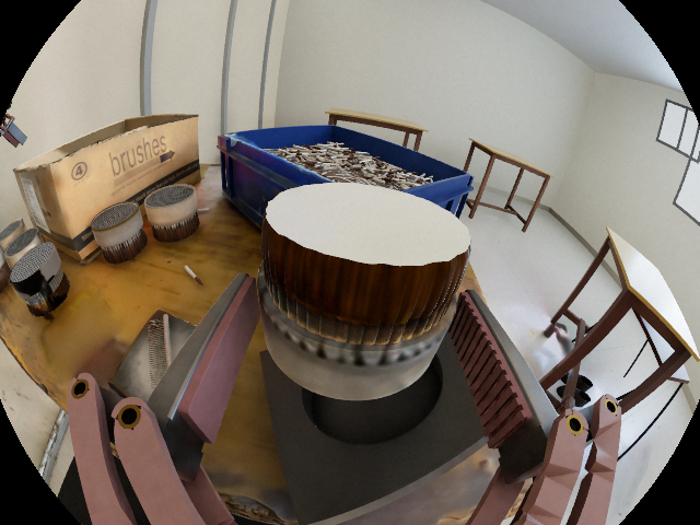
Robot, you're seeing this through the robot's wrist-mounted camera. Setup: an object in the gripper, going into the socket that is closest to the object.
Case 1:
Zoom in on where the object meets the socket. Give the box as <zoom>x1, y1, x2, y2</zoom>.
<zoom>140, 105, 560, 525</zoom>
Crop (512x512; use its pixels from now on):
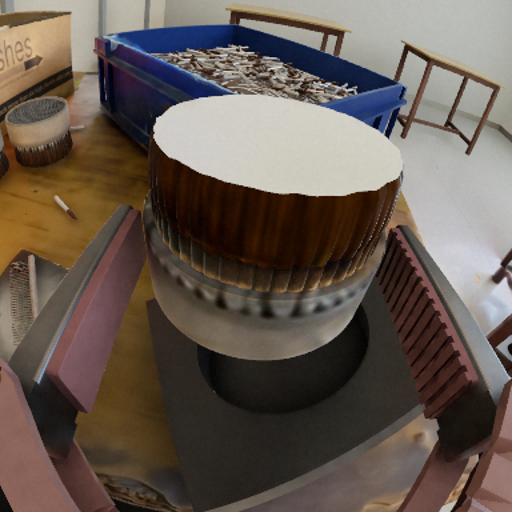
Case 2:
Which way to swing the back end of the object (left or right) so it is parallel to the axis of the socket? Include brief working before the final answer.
Leading end at [257, 267]
50 mm back along its center line: [276, 148]
If it were straight, that would be at [220, 148]
The difference has a component of 52.7 px right
At about 3.28 px/mm, that's 52.7 / 3.28 = 16.1 mm
Its back end leans asin(16.1 / 50) = 19° that way, so its leading end points left
Final answer: Left
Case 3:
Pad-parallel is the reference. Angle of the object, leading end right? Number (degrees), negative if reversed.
-1
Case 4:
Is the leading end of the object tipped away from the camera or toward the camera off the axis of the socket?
Away
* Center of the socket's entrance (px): [280, 333]
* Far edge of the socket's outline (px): [261, 278]
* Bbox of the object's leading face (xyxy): [151, 207, 359, 360]
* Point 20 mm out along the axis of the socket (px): [271, 307]
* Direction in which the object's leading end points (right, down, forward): [-0.11, 0.84, 0.53]
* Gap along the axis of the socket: 45.4 mm
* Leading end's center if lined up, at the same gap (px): [258, 266]
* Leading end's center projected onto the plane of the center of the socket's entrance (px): [279, 334]
